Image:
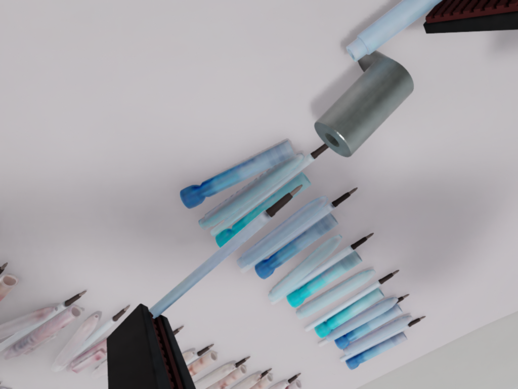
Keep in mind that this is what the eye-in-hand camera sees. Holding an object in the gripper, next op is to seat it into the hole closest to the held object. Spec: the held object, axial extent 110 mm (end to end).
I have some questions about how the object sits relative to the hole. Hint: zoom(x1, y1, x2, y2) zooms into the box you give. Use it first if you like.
zoom(220, 110, 350, 240)
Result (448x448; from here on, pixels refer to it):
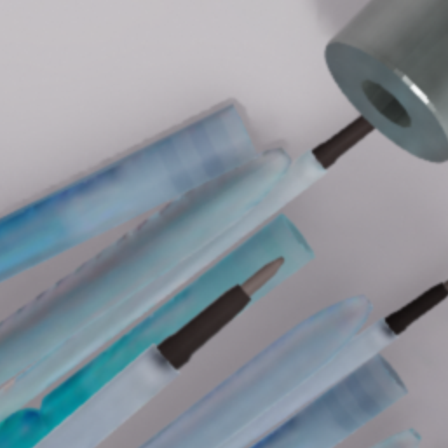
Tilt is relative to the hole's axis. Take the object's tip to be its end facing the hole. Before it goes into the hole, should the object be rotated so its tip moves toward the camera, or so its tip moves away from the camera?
It should be rotated so its tip moves away from the camera.
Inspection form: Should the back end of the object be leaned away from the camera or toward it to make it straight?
The back end should be leaned 7° toward the camera.
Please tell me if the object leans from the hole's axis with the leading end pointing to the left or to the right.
right
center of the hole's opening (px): [386, 103]
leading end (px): [283, 257]
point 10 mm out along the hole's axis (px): [335, 155]
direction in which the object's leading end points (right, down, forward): [0.75, -0.65, -0.07]
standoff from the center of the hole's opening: 25.1 mm
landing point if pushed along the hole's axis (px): [411, 126]
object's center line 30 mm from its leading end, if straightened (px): [129, 417]
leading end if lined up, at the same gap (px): [259, 234]
